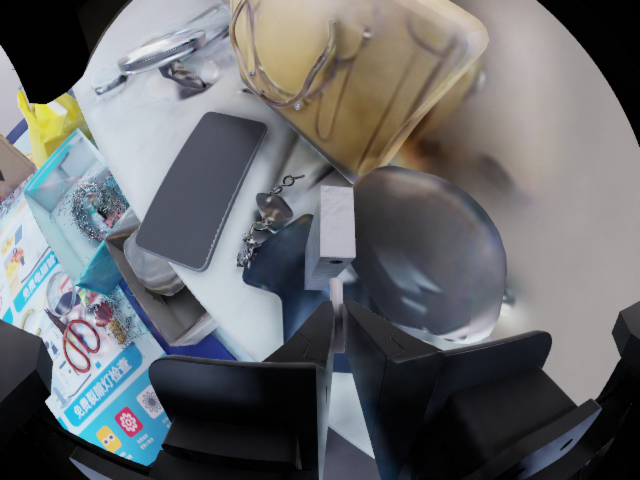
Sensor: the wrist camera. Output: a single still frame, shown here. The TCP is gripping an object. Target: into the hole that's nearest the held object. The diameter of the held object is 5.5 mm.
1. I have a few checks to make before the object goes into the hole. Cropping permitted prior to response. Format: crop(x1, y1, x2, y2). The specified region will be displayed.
crop(280, 250, 390, 360)
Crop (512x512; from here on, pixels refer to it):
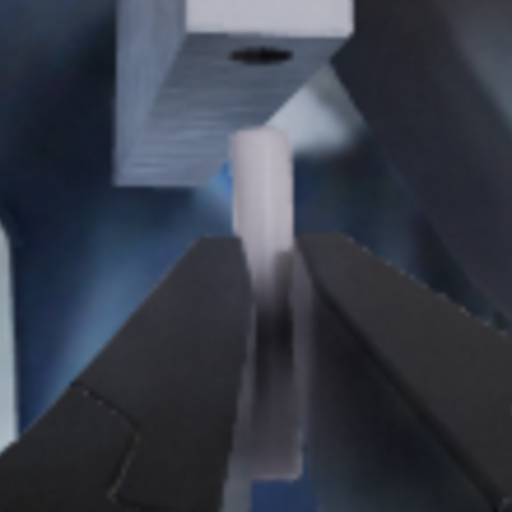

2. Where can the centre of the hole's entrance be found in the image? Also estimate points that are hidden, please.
x=261, y=56

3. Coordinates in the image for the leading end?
x=260, y=132

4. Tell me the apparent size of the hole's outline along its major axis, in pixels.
67

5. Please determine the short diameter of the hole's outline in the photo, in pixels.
16

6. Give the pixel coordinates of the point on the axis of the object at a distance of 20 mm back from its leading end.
x=266, y=342

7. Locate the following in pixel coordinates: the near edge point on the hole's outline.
x=261, y=48

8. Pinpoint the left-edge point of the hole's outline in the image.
x=227, y=56

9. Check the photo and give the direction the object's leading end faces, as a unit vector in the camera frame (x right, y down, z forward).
[-0.01, -0.92, 0.40]

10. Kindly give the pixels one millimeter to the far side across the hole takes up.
2.5

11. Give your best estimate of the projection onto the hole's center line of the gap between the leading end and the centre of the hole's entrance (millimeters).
6.3

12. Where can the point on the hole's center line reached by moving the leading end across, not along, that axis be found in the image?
x=261, y=123

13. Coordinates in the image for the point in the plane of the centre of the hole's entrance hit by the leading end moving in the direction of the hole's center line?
x=260, y=68

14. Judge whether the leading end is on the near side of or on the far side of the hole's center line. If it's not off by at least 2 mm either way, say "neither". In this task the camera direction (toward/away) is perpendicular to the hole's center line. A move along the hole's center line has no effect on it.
far side

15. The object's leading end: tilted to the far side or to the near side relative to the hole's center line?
far side

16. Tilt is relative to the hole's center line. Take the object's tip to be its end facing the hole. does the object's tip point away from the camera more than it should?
yes
